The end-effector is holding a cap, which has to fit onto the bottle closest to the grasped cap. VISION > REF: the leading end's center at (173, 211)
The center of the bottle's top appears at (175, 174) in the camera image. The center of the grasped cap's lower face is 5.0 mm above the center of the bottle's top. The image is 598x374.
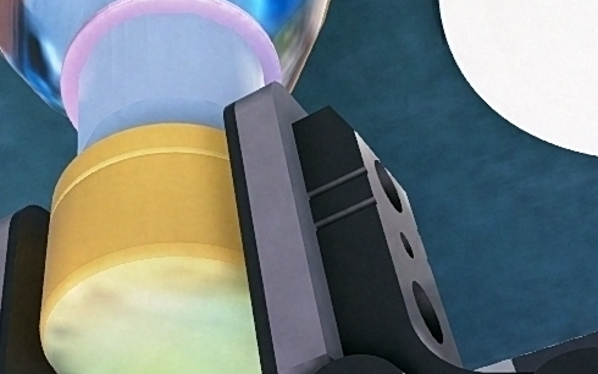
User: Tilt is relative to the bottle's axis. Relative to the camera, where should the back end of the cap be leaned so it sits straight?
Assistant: Toward the camera
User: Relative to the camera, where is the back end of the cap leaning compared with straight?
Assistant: Away from the camera
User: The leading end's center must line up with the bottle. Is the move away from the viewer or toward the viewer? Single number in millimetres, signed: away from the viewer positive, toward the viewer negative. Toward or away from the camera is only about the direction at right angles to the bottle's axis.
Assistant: -2.1
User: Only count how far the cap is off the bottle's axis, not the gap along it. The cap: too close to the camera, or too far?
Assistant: Too far
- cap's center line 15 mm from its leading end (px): (173, 304)
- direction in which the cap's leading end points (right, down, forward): [-0.02, -0.62, 0.79]
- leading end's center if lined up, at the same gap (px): (176, 200)
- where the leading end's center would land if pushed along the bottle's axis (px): (172, 186)
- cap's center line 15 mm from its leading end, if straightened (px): (175, 300)
